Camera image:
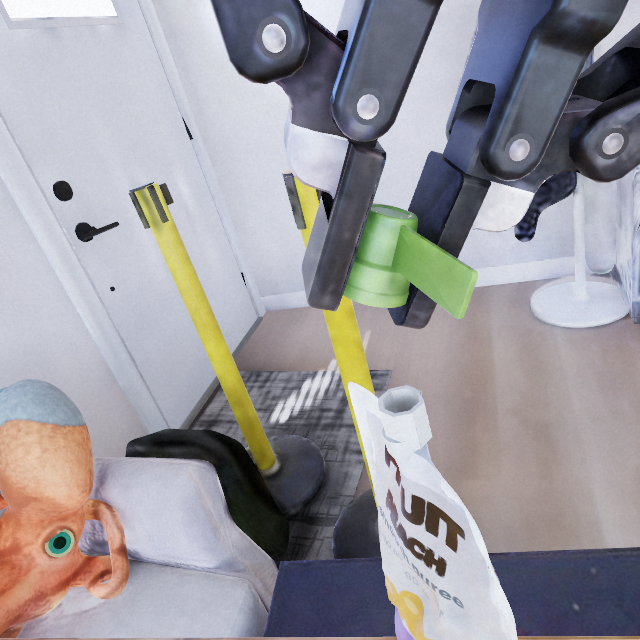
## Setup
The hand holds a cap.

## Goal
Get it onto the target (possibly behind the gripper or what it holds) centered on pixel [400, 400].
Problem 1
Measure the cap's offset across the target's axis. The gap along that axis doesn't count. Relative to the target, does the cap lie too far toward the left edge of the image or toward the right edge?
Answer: It lies too far toward the left edge.
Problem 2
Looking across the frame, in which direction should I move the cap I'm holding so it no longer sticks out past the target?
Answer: To the right.
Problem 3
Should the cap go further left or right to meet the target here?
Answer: right
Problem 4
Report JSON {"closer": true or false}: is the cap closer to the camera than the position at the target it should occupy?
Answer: {"closer": false}
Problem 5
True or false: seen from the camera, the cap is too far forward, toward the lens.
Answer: False
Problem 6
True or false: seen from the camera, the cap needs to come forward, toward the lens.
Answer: True
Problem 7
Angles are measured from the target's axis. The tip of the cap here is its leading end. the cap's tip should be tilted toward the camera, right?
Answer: no
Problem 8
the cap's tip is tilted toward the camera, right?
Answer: yes
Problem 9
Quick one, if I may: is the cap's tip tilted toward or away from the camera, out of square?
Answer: Toward
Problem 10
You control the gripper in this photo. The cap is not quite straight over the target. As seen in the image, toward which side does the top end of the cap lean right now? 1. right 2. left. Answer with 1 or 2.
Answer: 1
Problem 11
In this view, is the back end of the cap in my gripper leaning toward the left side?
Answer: No
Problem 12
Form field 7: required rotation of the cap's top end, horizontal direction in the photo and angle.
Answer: Left, 25°
